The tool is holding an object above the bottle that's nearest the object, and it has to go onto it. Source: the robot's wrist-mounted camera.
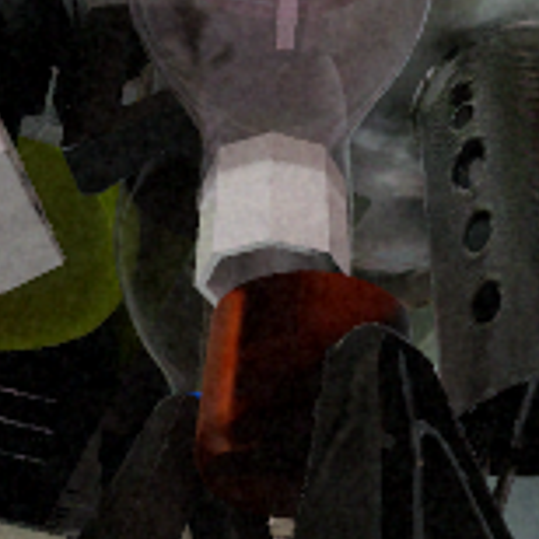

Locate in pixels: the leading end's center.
[310, 331]
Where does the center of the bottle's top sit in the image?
[273, 285]
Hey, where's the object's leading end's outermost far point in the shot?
[309, 382]
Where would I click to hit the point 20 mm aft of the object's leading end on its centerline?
[307, 460]
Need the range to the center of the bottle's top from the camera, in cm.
12.6 cm
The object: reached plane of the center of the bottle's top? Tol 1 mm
No
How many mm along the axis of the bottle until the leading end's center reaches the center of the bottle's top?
8.4 mm
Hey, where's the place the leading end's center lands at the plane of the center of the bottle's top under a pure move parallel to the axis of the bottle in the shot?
[309, 281]
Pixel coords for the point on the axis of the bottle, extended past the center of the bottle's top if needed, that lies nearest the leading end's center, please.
[272, 335]
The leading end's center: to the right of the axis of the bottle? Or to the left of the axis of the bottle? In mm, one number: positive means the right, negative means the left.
5.3
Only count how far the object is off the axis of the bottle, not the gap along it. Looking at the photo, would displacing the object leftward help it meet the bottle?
Yes
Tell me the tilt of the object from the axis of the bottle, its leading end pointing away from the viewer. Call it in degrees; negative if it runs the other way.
4
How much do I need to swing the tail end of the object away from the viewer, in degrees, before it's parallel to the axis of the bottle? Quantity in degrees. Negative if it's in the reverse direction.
4
